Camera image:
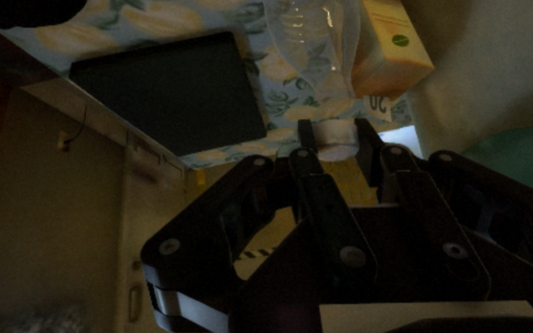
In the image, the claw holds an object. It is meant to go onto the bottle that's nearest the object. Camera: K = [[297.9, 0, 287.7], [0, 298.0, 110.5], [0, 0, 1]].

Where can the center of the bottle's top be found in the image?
[336, 99]
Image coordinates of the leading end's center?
[332, 130]
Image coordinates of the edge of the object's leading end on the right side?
[357, 126]
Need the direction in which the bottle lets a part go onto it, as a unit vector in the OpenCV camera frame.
[-0.18, -0.88, 0.45]
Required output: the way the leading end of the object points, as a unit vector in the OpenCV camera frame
[-0.03, -0.87, 0.50]
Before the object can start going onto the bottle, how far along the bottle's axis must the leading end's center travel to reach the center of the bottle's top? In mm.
18 mm
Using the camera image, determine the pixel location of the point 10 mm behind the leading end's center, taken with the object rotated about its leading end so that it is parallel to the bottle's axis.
[336, 146]
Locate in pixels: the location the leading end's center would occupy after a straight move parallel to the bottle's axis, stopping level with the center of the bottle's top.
[324, 102]
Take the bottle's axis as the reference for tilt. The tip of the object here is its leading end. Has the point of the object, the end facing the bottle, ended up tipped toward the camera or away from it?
Away from it
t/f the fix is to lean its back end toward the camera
false
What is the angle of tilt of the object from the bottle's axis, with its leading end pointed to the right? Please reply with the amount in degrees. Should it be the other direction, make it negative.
+8
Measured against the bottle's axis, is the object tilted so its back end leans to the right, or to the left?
left
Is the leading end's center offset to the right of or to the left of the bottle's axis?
left
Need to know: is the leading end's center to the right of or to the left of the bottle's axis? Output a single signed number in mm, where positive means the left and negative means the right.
+7
